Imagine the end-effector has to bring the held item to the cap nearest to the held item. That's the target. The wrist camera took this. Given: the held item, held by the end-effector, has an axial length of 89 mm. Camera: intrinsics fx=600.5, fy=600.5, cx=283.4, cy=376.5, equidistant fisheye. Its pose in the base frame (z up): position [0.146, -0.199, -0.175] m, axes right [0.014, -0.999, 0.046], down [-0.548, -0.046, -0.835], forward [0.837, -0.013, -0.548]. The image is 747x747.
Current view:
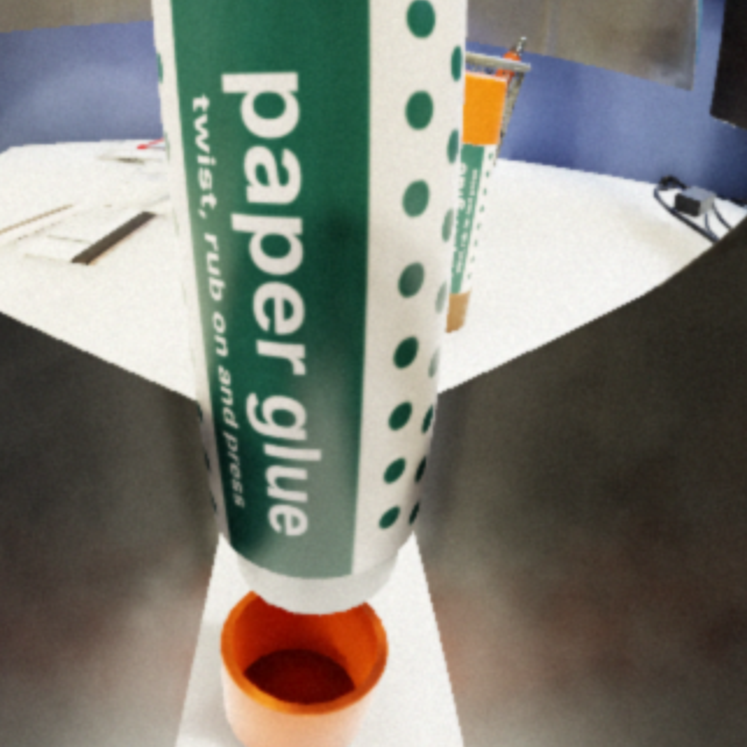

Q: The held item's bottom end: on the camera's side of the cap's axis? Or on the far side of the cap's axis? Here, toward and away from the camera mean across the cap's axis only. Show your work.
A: Leading end at (316, 548), cap at (305, 640)
Gap along the axis ≈ 22.1 mm
Pushed straight in, it lands at (305, 629)
Its miss has a component of 10.7 px away from the camera
Scale that way ≈ 4.83 px/mm
Offset = 10.7 / 4.83 = 2.2 mm
So: Far side
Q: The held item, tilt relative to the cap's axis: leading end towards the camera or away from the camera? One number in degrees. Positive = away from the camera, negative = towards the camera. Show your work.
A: Leading end at (316, 548)
50 mm back along its center line: (314, 202)
If it were straight, that would be at (355, 202)
The difference has a component of 2.0 px towards the camera
At about 2.84 px/mm, that's 2.0 / 2.84 = 0.7 mm
Its rear end leans asin(0.7 / 50) = 1° that way, so its leading end points away from the camera
So: 1
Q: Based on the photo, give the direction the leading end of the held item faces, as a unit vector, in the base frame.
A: [0.00, -0.08, -1.00]
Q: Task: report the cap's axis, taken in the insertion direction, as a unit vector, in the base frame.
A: [0.00, 0.00, -1.00]
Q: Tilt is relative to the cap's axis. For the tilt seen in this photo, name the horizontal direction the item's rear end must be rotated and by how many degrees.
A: Right, 5°
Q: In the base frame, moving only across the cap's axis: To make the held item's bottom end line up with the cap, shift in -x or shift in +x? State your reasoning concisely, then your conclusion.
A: Move right ≈ 0.1 mm, along [-0.12, -0.99, 0.00]
Move away from the camera ≈ -2.2 mm, along [0.99, -0.12, 0.00]
x: 0.1 × -0.12 + -2.2 × 0.99 = -2.2 mm
So: -x
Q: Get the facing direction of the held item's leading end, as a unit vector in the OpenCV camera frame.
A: [0.04, 0.83, 0.55]
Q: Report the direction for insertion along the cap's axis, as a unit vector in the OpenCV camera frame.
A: [-0.05, 0.84, 0.55]
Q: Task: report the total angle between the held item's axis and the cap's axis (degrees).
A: 5°
